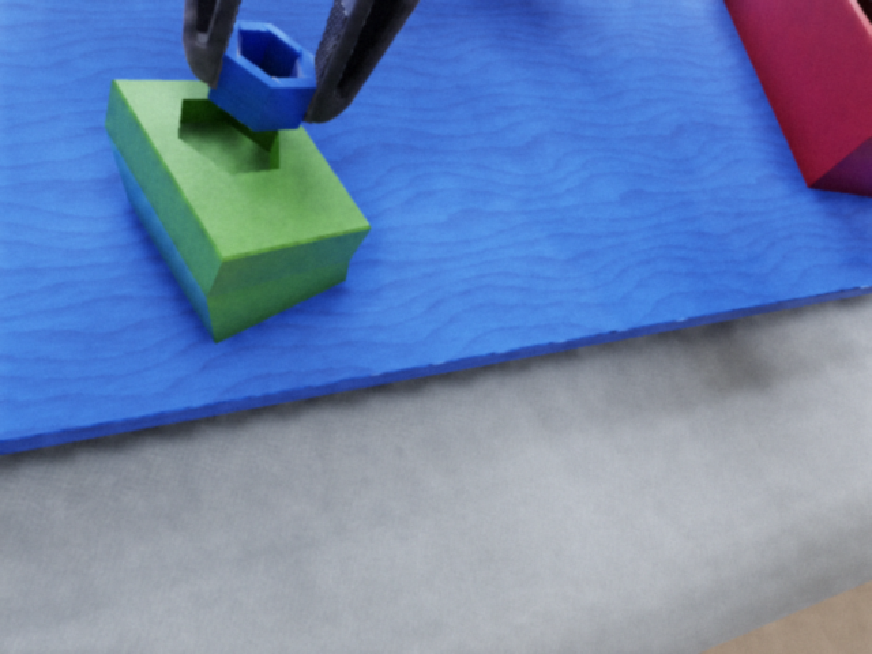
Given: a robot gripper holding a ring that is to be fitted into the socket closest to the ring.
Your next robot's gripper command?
Shift the ring 1.9 mm left and 6.3 mm to the near side. Then slide it straight in.
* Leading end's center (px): (254,98)
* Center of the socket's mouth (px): (231,134)
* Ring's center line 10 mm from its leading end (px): (268,61)
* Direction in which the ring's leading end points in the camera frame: [-0.50, 0.52, 0.69]
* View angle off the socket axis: 51°
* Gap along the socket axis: 7.1 mm
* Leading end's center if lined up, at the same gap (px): (240,110)
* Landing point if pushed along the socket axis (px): (245,122)
